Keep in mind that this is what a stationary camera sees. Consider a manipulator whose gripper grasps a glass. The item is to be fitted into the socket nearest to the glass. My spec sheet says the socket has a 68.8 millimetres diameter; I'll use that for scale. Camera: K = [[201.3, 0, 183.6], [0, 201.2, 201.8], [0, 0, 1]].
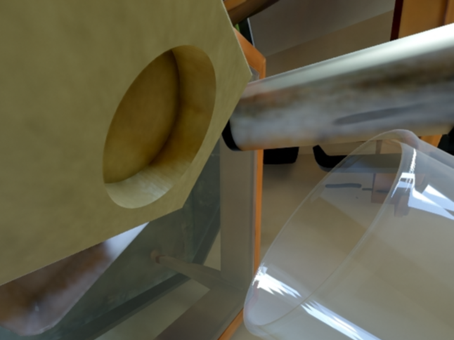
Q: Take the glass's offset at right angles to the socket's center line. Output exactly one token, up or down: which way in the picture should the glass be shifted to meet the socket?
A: up
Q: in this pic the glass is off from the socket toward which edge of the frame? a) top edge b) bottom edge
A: b
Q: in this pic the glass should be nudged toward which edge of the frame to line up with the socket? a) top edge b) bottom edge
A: a
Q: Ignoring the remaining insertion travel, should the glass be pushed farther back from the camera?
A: Yes.
